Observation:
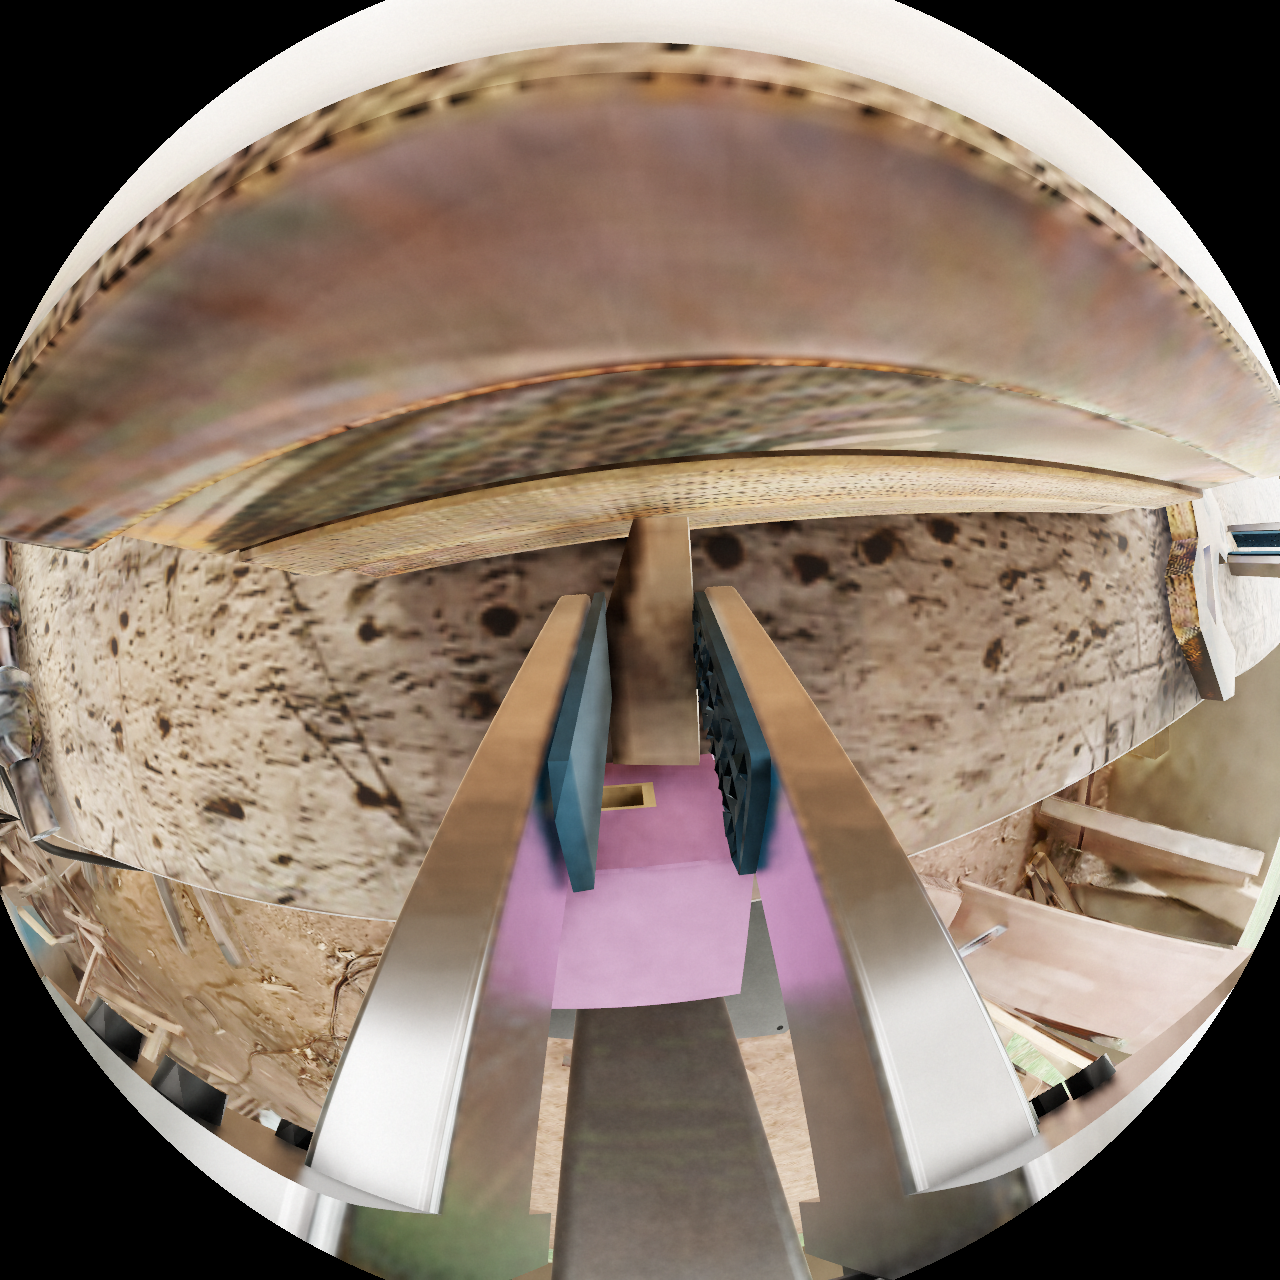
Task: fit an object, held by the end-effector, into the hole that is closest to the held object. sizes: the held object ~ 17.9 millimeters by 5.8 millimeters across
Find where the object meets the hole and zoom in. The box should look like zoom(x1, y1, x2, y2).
zoom(370, 460, 850, 940)
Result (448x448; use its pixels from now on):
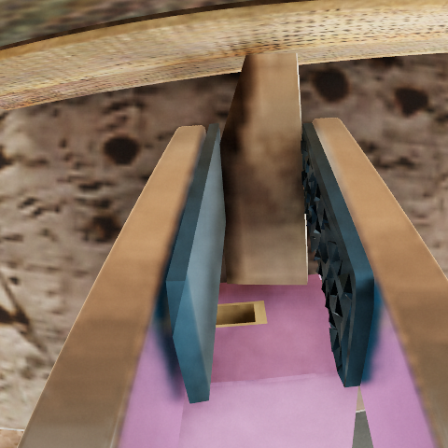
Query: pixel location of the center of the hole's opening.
(210, 315)
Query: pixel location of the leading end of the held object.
(268, 278)
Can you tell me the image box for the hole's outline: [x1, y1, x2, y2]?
[164, 303, 255, 327]
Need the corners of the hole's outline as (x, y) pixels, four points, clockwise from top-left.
(168, 309), (253, 303), (255, 322), (164, 327)
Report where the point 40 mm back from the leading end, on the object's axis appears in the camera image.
(257, 100)
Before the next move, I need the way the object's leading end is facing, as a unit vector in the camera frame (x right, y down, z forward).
[0.06, 0.97, 0.24]
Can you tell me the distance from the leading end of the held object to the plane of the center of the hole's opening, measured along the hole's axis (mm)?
5.1 mm
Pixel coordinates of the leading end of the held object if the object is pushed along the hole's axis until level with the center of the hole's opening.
(269, 297)
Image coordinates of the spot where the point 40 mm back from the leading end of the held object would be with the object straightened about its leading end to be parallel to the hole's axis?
(257, 101)
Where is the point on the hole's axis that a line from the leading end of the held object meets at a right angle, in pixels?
(207, 296)
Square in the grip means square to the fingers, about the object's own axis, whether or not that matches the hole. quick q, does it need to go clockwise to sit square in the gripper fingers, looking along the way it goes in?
no
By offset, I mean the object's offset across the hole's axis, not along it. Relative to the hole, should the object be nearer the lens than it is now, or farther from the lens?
Nearer
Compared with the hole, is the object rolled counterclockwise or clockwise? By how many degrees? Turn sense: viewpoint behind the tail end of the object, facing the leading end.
clockwise, 11 degrees
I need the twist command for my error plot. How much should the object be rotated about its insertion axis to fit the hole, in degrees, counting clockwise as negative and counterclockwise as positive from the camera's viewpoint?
11°
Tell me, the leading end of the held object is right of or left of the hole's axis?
right
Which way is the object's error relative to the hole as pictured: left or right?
Right
